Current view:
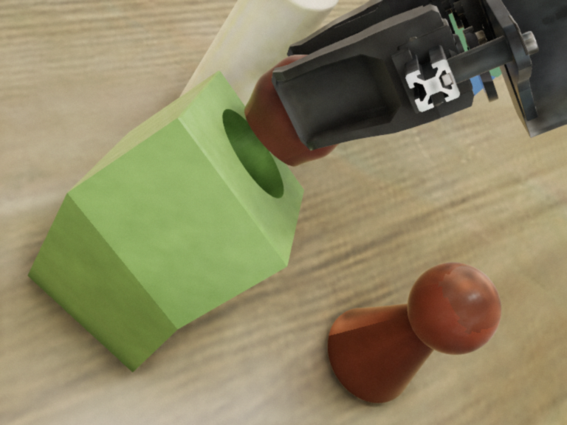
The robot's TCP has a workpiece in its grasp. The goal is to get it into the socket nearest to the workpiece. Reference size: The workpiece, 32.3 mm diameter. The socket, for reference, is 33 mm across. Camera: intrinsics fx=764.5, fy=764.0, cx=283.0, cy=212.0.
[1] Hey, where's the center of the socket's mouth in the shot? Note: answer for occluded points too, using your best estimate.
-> [254, 153]
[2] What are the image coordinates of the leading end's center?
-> [272, 135]
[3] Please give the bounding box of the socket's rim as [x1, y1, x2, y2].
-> [222, 108, 283, 197]
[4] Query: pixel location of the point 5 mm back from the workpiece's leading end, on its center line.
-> [283, 125]
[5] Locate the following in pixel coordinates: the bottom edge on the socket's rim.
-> [281, 196]
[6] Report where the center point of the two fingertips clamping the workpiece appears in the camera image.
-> [292, 98]
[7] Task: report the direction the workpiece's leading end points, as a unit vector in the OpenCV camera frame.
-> [-0.72, 0.59, 0.37]
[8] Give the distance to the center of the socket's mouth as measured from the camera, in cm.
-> 24.4 cm
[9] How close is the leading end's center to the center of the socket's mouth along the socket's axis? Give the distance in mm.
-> 7.3 mm
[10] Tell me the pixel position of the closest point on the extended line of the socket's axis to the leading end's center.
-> [272, 141]
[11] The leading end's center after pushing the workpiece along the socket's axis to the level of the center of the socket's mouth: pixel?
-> [253, 147]
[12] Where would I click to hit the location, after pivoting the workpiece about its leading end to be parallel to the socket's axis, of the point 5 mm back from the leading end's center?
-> [285, 127]
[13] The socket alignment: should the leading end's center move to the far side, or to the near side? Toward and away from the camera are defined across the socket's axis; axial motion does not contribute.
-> Near side
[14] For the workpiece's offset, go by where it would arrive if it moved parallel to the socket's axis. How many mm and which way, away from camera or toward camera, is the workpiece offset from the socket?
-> 3.6 mm away from the camera.
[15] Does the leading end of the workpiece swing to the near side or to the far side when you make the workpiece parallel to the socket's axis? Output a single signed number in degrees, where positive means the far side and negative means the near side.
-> -4
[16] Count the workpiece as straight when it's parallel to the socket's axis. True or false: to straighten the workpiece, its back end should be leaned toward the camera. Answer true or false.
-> false
